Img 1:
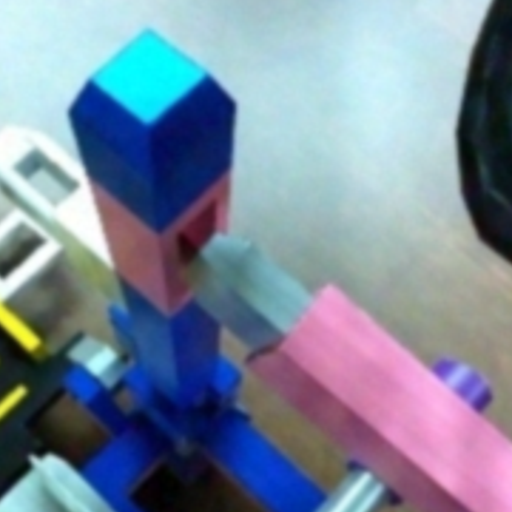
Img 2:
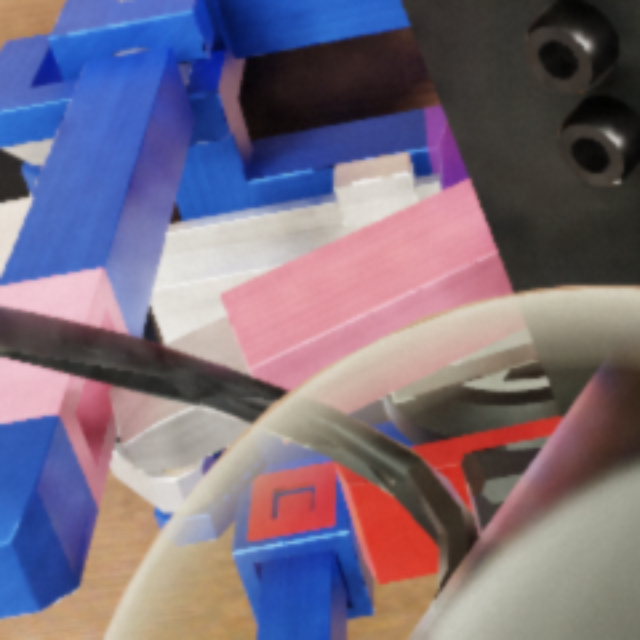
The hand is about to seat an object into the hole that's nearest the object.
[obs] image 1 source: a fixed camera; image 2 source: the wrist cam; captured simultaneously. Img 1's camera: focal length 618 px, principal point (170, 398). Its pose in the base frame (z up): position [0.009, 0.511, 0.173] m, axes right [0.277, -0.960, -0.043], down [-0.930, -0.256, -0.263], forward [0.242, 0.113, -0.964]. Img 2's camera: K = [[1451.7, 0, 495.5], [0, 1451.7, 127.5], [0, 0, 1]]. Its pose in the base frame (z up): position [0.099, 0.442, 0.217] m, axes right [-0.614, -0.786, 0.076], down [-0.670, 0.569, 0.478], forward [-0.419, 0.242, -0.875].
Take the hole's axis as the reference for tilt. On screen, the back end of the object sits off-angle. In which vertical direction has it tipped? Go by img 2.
Up
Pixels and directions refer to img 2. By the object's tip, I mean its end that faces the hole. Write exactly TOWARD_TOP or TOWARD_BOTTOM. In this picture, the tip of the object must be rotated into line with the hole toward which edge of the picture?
TOWARD_TOP
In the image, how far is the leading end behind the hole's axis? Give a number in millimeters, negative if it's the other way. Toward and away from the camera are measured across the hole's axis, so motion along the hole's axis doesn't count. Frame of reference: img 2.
-3
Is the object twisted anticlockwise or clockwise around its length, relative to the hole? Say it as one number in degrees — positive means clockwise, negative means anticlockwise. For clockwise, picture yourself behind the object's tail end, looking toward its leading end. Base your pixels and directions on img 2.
-1
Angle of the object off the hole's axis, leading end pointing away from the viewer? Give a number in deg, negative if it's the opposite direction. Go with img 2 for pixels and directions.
-10
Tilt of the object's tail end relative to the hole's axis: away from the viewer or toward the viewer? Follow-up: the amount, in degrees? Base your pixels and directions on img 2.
10 degrees away
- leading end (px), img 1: (197, 254)
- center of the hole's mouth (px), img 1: (197, 251)
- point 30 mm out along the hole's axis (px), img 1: (381, 407)
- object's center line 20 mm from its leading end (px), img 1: (322, 360)
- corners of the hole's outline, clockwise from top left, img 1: (176, 235), (216, 197), (213, 263), (180, 295)
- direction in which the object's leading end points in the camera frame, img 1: [-0.77, -0.63, -0.09]
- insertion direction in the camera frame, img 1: [-0.71, -0.67, 0.21]
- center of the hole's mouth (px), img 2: (100, 384)
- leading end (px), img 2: (121, 430)
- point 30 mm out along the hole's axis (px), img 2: (402, 328)
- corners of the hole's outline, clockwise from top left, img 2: (103, 308), (122, 359), (96, 466), (74, 412)
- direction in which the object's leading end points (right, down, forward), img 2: [-0.89, 0.41, -0.19]
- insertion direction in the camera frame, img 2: [-0.98, 0.18, 0.02]
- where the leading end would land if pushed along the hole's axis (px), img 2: (98, 434)
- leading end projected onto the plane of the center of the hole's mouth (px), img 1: (184, 242)
